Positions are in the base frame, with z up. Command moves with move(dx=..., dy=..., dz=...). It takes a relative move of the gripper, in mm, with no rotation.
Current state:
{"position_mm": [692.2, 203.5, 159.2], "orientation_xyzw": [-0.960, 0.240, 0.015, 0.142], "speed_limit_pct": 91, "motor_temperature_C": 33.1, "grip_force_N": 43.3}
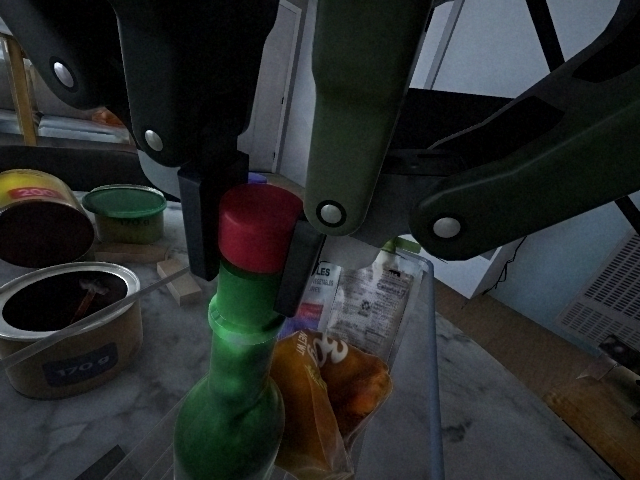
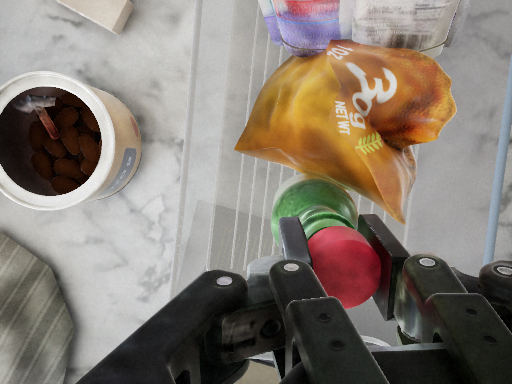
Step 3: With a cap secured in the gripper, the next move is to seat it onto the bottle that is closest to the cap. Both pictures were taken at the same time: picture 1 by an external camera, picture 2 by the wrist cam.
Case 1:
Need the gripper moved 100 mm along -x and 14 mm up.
move(dx=-100.0, dy=0.0, dz=14.0)
